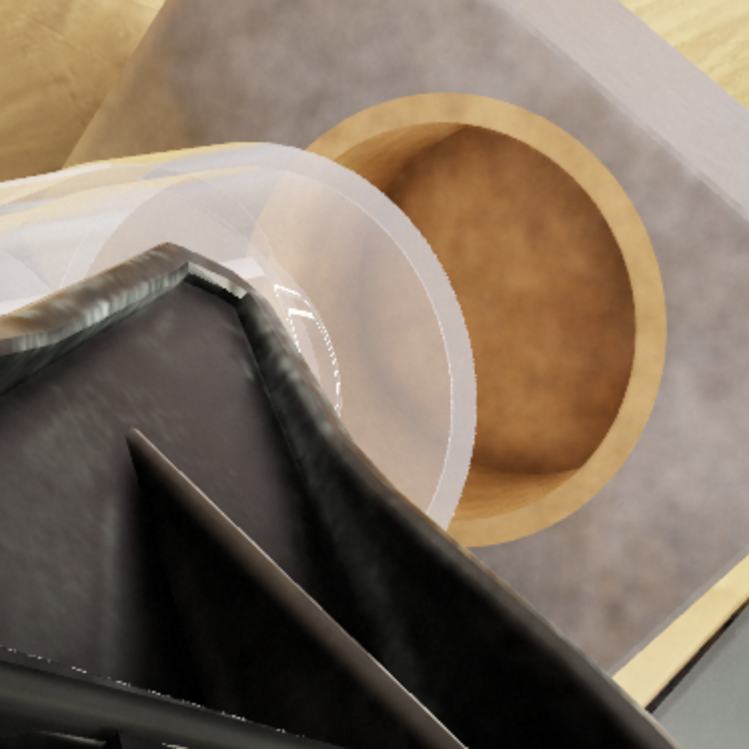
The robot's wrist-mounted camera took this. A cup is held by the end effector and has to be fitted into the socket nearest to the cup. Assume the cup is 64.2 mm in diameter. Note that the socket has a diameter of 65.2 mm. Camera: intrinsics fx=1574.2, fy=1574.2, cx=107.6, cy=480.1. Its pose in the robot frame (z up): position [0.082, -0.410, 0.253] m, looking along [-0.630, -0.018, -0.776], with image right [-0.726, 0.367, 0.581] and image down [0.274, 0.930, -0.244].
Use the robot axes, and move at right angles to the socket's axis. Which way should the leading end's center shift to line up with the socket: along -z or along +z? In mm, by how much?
2.6 mm -z

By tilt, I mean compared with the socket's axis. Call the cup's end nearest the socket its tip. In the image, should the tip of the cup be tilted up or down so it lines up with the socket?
up

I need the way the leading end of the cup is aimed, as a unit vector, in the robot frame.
[-0.97, 0.07, -0.25]

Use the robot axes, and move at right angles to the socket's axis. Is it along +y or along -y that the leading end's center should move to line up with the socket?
-y

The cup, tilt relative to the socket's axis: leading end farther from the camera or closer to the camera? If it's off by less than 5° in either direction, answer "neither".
neither

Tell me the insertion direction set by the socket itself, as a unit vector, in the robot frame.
[-0.98, 0.00, -0.22]

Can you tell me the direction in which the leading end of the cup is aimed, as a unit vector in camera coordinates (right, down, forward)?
[0.58, -0.13, 0.80]

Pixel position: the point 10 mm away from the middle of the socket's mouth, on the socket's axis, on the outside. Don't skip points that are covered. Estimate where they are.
(408, 335)

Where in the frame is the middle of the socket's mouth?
(435, 326)

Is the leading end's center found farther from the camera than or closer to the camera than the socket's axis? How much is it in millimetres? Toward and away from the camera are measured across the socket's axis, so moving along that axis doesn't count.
2.7 mm closer

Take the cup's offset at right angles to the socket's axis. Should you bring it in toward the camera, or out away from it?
Out away from it

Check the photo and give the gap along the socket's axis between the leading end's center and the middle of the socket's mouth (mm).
66.4

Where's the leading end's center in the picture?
(241, 396)

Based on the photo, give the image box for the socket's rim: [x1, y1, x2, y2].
[261, 122, 636, 520]

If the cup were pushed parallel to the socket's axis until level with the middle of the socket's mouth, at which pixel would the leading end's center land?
(451, 326)
